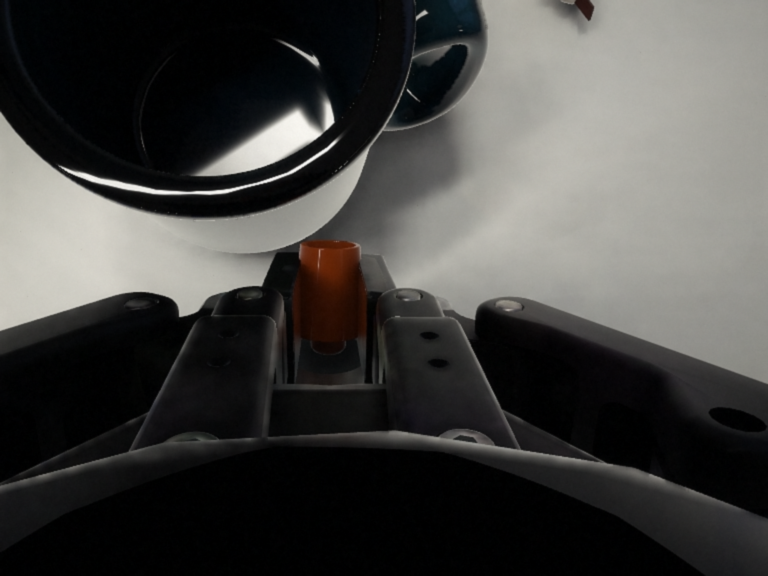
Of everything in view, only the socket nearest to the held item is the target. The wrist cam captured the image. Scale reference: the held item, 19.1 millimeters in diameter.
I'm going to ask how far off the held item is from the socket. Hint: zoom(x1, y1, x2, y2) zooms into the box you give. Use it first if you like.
zoom(230, 180, 470, 420)
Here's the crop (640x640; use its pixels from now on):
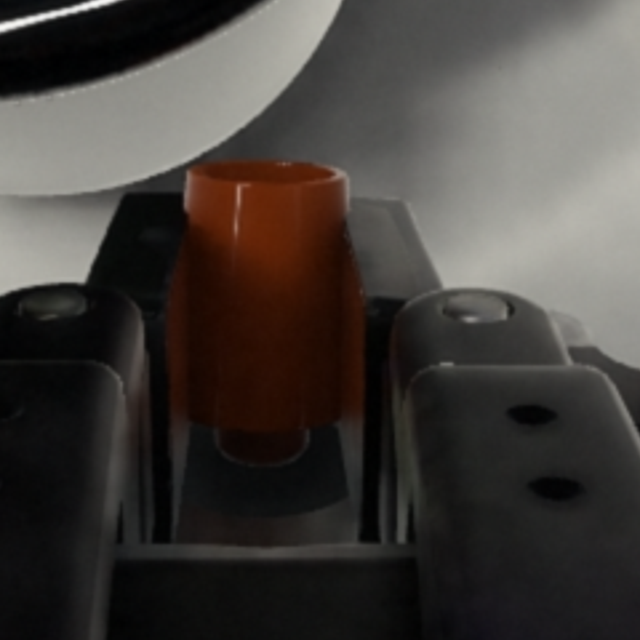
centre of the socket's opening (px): (261, 460)
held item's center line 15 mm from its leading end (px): (264, 308)
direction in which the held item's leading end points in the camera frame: [-0.04, 0.97, 0.22]
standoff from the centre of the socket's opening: 1.6 mm
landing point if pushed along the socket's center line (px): (261, 468)
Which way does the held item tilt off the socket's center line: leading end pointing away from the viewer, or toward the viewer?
toward
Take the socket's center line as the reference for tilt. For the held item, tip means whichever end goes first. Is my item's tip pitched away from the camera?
No.
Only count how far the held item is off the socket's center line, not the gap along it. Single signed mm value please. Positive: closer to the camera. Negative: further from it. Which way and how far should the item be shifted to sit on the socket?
-1.5
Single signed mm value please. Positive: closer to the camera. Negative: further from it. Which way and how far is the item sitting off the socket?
1.5
